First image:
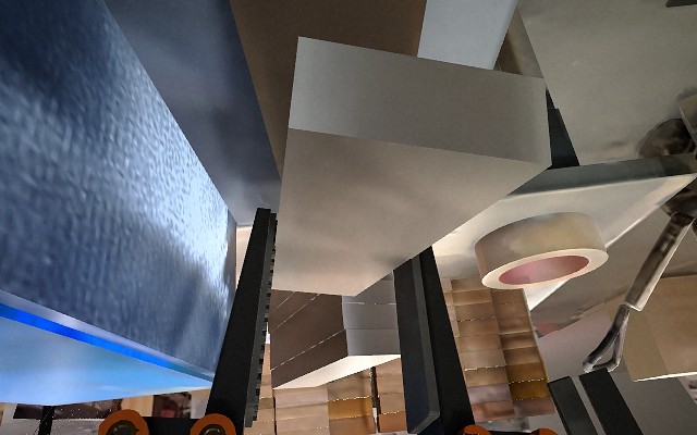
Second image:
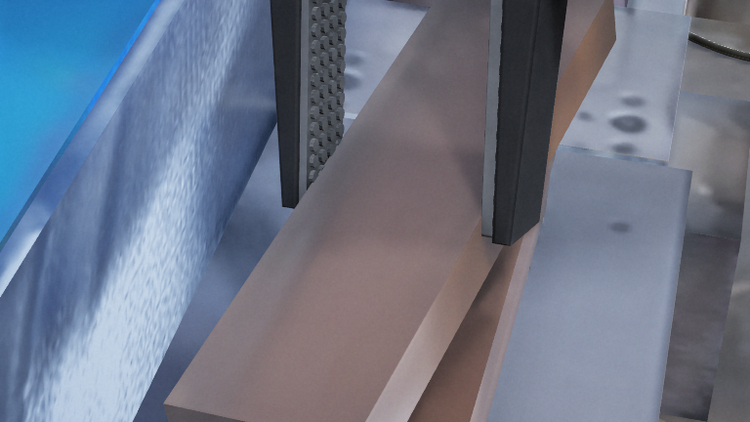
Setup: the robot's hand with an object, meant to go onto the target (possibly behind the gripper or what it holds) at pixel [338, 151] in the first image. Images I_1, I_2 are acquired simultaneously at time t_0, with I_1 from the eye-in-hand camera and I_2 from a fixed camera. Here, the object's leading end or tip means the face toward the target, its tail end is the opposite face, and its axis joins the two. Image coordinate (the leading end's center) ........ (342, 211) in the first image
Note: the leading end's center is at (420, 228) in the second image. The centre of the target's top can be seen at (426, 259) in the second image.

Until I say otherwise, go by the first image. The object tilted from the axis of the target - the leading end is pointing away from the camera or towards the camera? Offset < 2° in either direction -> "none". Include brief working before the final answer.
If it were straight, the object would be seen about 64° from end-on
It's seen about 71° from end-on
Its tail end leans 71 - 64 = 7° away from the camera, so its leading end points towards the camera
So: towards
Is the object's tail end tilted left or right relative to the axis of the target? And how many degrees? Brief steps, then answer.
Leading end at (342, 211)
10 mm back along its center line: (341, 238)
If it were straight, that would be at (345, 236)
The difference has a component of 4.7 px left
At about 2.86 px/mm, that's 4.7 / 2.86 = 1.6 mm
Its tail end leans asin(1.6 / 10) = 9° that way, so its leading end points right
So: left, 9°
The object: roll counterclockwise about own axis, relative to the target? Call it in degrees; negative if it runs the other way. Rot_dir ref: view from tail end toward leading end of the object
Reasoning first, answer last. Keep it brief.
Across its leading end, its midline runs from (279, 203) to (403, 218)
Matched to the target, that would run from (280, 207) to (405, 214)
So it's rolled about 11° clockwise
So: -11
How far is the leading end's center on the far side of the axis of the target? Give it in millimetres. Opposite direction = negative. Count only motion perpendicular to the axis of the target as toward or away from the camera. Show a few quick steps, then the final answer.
The first image: leading end at (342, 211), target at (338, 151)
The second image: leading end at (420, 228), target at (426, 259)
Let g be the gap along the axis, d the offset away from the first image's camera, and s the offset to the right in the first image
s ≈ -0.7 mm
In the first image it looks 21.3 mm out along the axis: 0.83 g + 0.56 d = 21.3
In the second image it looks 7.7 mm out along the axis: 0.82 g - 0.57 d - 0.07 s = 7.7
Solving: g = 17.6 mm, d = 11.9 mm
So: +11.9
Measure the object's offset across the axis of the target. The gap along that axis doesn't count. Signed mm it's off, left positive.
0.7 mm
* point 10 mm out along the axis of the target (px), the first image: (341, 175)
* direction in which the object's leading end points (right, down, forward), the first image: [0.06, -0.95, 0.31]
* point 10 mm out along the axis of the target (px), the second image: (428, 227)
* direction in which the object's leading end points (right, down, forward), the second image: [0.13, 0.77, 0.62]
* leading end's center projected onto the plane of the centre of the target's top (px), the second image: (415, 285)
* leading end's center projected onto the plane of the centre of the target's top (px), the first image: (338, 169)
